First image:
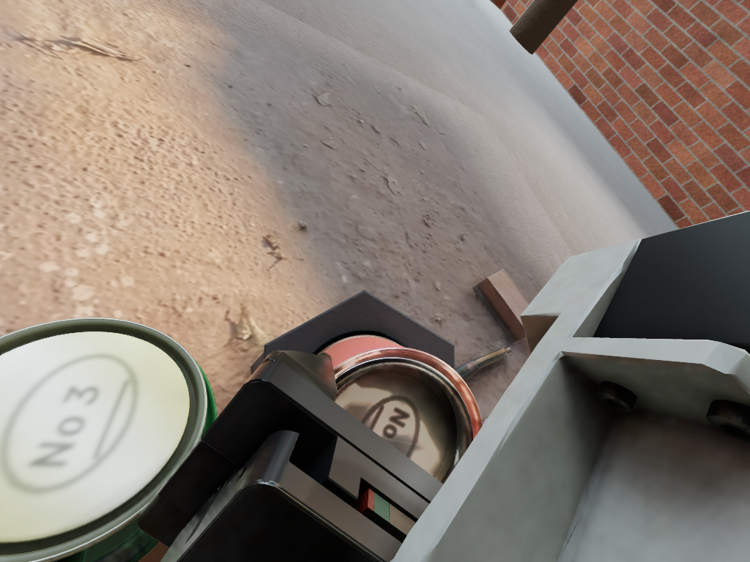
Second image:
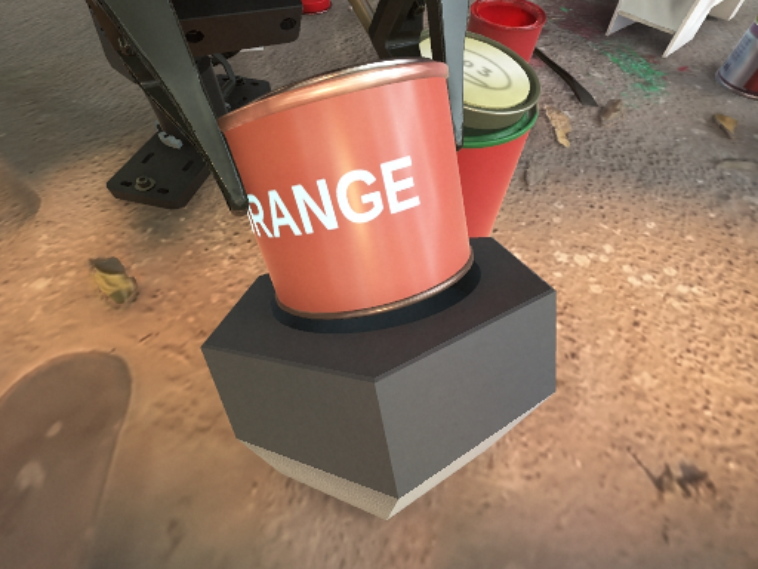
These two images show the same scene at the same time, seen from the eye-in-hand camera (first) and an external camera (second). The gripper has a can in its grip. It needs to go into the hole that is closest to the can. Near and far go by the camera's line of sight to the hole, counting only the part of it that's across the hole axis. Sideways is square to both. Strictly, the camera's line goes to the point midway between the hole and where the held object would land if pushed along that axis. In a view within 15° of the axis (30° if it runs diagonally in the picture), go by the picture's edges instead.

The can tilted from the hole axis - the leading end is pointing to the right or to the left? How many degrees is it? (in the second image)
3 degrees right
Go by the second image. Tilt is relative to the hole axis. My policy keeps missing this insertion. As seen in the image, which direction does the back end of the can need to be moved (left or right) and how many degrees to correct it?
Right, 3 degrees
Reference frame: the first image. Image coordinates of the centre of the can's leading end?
[363, 403]
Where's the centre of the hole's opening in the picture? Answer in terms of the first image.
[362, 402]
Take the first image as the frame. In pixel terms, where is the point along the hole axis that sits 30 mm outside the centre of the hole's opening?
[369, 416]
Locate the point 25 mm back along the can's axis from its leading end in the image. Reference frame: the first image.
[370, 417]
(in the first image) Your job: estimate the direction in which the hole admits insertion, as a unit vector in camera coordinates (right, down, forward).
[-0.15, 0.12, 0.98]
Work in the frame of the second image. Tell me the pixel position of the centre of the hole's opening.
[373, 280]
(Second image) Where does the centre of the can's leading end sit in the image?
[373, 270]
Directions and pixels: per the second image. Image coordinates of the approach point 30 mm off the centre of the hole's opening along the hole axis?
[360, 208]
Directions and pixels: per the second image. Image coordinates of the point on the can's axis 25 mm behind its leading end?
[358, 210]
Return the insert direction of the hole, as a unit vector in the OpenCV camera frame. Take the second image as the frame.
[0.17, 0.92, 0.36]
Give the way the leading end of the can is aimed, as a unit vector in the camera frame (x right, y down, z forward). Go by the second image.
[0.22, 0.90, 0.38]
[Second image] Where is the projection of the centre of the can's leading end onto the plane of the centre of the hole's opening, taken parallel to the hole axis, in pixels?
[374, 280]
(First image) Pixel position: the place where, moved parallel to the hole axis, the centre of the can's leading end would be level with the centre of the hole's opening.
[362, 401]
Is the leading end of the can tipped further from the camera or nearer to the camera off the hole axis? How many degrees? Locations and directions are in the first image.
3 degrees nearer
